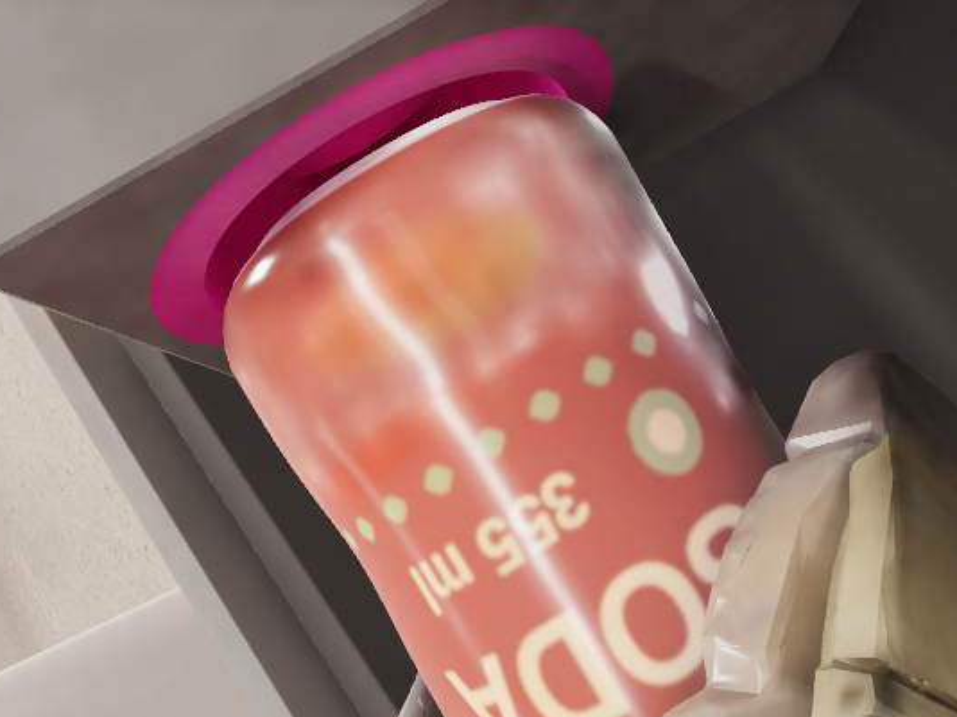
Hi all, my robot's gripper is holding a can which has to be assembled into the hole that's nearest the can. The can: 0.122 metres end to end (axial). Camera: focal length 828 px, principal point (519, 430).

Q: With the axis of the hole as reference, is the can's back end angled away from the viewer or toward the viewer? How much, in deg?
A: 0°
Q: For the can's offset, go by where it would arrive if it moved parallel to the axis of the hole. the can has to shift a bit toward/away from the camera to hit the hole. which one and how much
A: away, 10.6 mm
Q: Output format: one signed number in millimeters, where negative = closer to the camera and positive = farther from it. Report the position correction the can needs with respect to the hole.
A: 10.6
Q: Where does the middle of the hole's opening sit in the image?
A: (397, 213)
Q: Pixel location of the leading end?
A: (398, 211)
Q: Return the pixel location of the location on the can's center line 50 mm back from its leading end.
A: (568, 493)
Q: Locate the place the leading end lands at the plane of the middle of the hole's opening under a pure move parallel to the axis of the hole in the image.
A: (385, 189)
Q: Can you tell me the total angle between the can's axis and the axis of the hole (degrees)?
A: 2°
